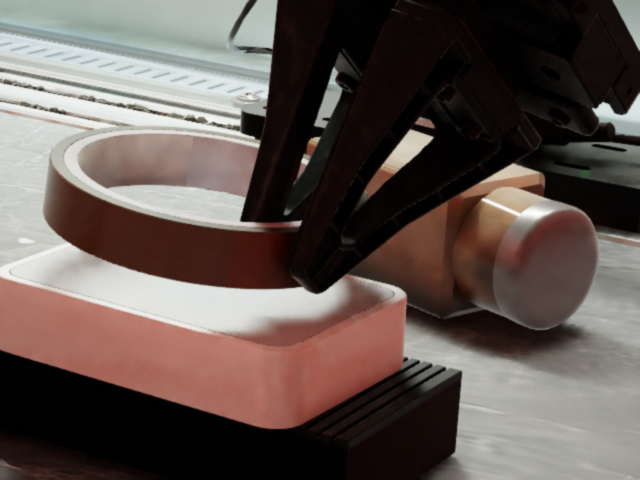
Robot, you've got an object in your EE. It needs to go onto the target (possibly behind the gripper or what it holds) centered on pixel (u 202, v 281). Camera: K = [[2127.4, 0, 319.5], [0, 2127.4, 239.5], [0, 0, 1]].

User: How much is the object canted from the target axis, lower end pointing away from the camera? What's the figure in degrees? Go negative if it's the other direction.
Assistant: 2
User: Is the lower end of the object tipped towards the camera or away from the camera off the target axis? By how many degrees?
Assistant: Away, 2°
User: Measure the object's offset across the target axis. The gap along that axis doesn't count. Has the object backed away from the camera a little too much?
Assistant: Yes
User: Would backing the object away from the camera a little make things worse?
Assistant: Yes
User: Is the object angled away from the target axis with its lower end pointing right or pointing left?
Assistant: Left
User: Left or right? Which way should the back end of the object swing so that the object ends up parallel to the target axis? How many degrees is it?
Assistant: Left, 6°
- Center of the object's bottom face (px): (202, 229)
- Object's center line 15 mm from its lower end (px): (210, 179)
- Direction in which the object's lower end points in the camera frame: [-0.16, 0.93, 0.32]
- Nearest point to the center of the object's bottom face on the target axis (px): (204, 238)
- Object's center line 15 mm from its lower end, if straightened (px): (205, 178)
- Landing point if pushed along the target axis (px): (200, 271)
